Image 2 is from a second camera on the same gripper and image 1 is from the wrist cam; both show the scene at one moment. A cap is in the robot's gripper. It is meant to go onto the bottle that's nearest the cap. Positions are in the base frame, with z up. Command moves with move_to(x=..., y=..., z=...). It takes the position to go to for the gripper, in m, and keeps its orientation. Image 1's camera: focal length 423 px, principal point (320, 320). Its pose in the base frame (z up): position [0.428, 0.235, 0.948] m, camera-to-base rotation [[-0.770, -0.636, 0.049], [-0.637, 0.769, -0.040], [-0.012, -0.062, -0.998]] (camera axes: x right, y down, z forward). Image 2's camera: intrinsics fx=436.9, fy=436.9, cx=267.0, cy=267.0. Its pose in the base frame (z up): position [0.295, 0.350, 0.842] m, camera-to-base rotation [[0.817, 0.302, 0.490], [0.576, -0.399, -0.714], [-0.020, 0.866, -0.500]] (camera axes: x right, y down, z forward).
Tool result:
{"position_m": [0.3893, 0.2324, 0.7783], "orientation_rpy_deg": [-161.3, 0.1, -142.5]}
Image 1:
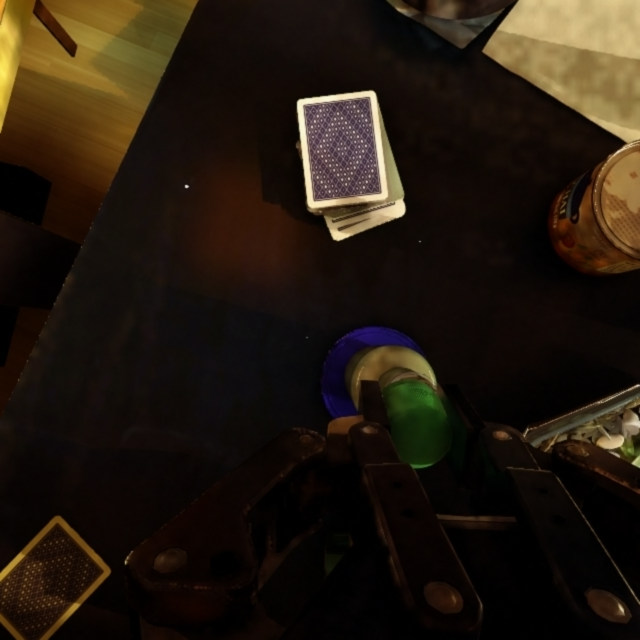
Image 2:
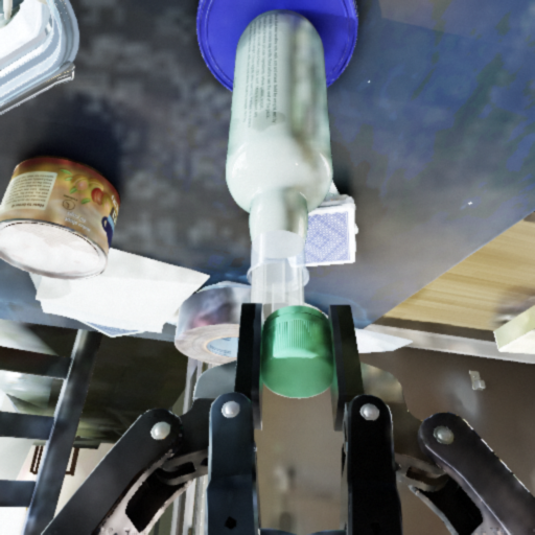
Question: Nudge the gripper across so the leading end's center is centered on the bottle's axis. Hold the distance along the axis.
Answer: move_to(x=0.3843, y=0.2275, z=0.7783)
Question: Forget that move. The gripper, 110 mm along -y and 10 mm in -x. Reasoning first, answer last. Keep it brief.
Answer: Now at [0.3893, 0.2324, 0.7783]
Move by [-0.0100, -0.1100, 0.0000]
x: 0.3893 - 0.0100 = 0.3793
y: 0.2324 - 0.1100 = 0.1224
z: 0.7783 + 0.0000 = 0.7783
So: move_to(x=0.3793, y=0.1224, z=0.7783)
